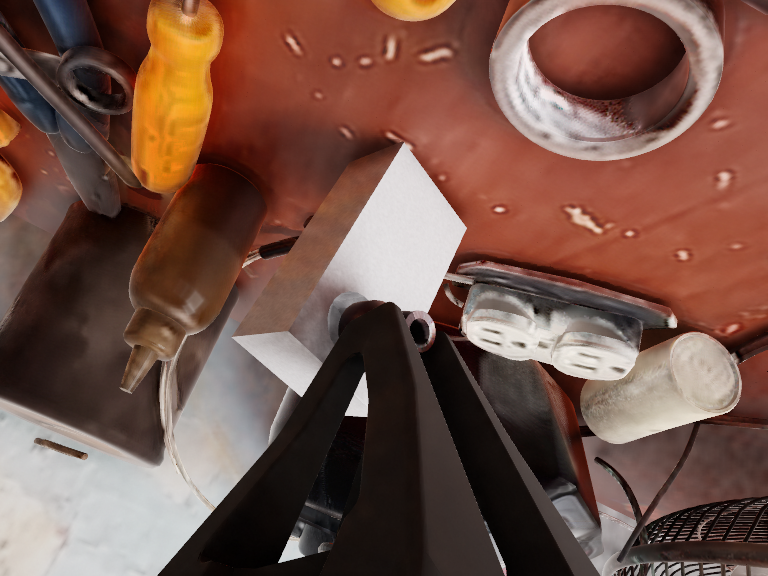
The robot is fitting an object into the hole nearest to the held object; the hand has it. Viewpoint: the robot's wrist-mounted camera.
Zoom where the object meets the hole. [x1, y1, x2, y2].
[270, 240, 460, 430]
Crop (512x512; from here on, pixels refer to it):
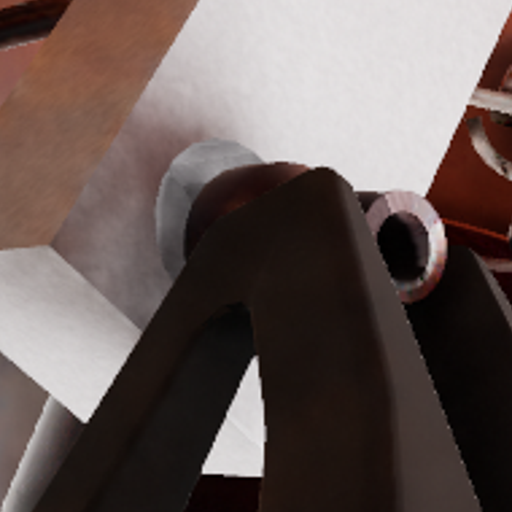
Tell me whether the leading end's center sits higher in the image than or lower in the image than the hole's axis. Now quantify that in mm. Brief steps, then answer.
Leading end at (243, 246), hole at (227, 231)
Gap along the axis ≈ 1.7 mm
Pushed straight in, it lands at (231, 247)
Its miss has a component of 16.8 px down in the image
Scale that way ≈ 10.06 px/mm
Offset = 16.8 / 10.06 = 1.7 mm
=> Lower, 1.7 mm
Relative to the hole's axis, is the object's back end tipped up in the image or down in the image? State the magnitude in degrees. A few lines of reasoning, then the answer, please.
Leading end at (243, 246)
20 mm back along its center line: (375, 250)
If it were straight, that would be at (394, 232)
The difference has a component of 15.8 px down in the image
At about 11.25 px/mm, that's 15.8 / 11.25 = 1.4 mm
Its back end leans asin(1.4 / 20) = 4° that way, so its leading end points up in the image
=> Down, 4°
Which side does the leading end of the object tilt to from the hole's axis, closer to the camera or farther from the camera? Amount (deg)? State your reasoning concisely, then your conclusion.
Leading end at (243, 246)
20 mm back along its center line: (375, 250)
If it were straight, that would be at (394, 232)
The difference has a component of 19.3 px closer to the camera
At about 7.48 px/mm, that's 19.3 / 7.48 = 2.6 mm
Its back end leans asin(2.6 / 20) = 7° that way, so its leading end points farther from the camera
=> Farther, 7°
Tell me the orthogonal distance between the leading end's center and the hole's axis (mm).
1.7 mm
